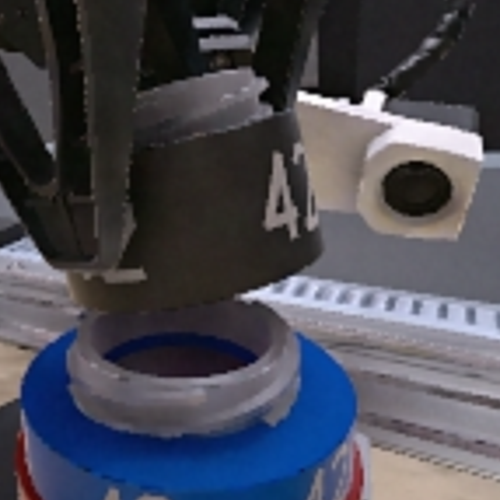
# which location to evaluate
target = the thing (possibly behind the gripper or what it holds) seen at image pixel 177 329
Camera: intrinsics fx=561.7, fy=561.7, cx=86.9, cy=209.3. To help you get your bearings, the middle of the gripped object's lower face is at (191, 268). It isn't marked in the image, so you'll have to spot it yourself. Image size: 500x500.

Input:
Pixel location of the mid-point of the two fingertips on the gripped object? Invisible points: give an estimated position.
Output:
(176, 214)
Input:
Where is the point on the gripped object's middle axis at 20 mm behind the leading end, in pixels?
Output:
(169, 171)
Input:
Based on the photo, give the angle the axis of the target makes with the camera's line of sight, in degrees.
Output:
63
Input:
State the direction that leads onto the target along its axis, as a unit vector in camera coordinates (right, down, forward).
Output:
[0.07, 0.97, 0.25]
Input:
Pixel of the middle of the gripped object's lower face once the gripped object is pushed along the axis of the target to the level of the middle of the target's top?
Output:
(192, 301)
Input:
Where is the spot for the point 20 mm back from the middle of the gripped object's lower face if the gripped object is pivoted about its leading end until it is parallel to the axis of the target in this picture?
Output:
(189, 170)
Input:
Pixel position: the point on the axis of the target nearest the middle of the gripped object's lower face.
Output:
(176, 293)
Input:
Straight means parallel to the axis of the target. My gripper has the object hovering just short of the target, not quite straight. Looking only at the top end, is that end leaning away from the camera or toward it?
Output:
Away from the camera.
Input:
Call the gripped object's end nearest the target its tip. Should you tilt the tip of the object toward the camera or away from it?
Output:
away
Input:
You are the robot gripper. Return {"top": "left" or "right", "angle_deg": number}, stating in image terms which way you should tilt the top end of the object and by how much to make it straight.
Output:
{"top": "right", "angle_deg": 11}
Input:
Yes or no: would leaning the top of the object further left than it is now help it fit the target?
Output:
no
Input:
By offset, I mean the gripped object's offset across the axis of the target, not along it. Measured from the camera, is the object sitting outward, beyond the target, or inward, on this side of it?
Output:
Outward
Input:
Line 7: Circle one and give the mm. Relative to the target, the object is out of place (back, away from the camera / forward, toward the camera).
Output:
Back, away from the camera, 12.4 mm
